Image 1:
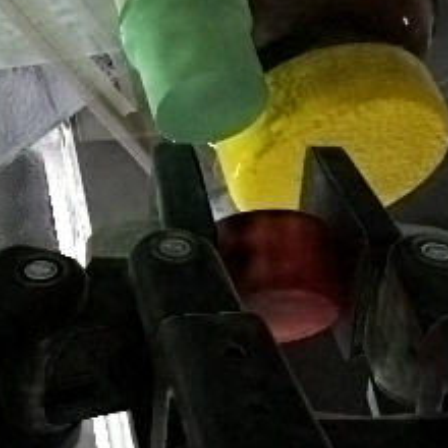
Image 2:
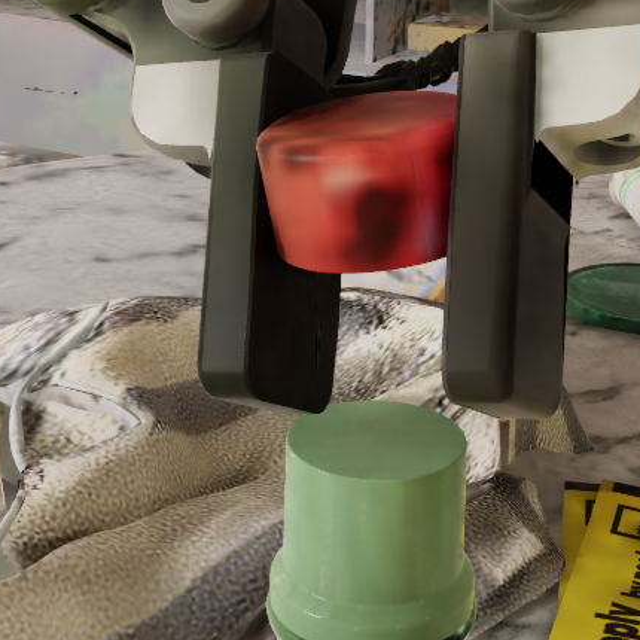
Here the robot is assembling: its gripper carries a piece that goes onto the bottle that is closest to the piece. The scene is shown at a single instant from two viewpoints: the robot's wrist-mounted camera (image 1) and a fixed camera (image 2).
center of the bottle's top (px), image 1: x=212, y=108
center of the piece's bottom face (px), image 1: x=259, y=243
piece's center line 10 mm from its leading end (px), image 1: x=267, y=299
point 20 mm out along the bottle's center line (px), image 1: x=242, y=198
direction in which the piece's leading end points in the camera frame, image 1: [-0.03, -0.80, 0.60]
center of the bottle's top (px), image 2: x=376, y=437
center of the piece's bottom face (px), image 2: x=386, y=234
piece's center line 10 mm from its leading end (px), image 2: x=373, y=146
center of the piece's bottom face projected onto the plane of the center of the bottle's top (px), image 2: x=379, y=452
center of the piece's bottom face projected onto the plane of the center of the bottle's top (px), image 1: x=218, y=120
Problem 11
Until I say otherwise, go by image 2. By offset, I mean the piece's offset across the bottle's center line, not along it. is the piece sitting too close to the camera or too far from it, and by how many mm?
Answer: too close to the camera, 4.0 mm
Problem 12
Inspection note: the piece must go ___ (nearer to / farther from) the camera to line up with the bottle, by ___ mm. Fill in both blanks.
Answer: Farther from, 4.0 mm
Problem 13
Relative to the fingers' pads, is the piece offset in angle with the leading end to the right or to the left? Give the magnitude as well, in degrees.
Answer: left, 1°
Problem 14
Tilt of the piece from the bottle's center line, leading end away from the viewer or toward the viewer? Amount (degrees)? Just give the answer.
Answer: away, 1°
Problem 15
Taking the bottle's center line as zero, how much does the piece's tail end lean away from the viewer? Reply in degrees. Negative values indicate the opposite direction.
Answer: -1
